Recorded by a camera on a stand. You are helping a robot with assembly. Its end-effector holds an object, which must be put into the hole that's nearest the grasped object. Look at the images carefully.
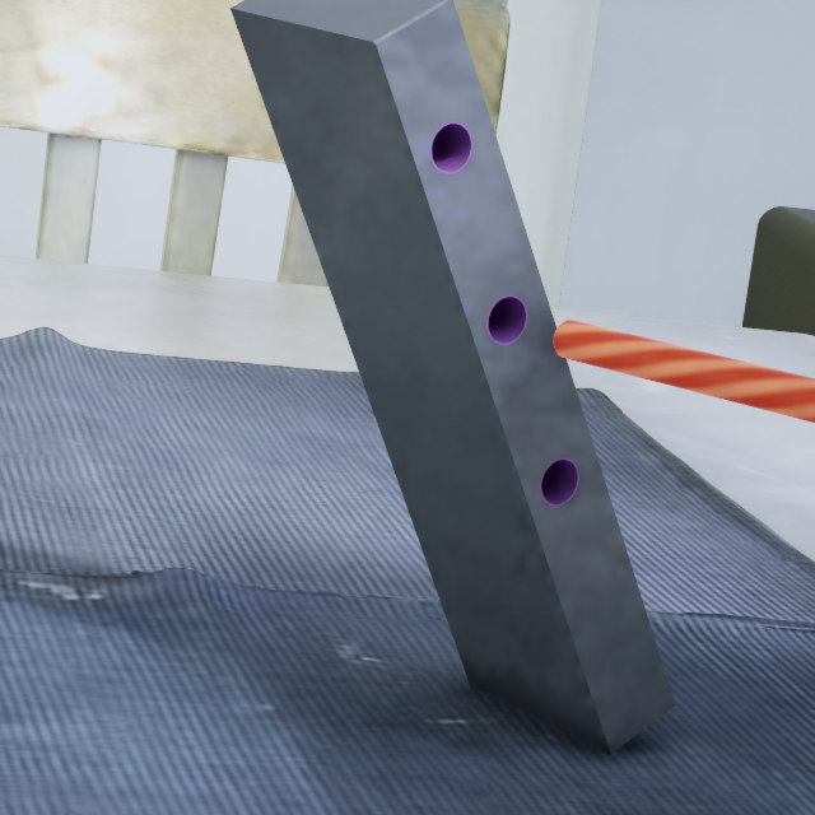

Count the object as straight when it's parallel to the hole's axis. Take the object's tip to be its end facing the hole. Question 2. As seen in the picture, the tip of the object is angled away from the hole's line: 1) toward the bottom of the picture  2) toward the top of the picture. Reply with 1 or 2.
1
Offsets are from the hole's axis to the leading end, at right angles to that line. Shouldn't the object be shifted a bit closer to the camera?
Yes
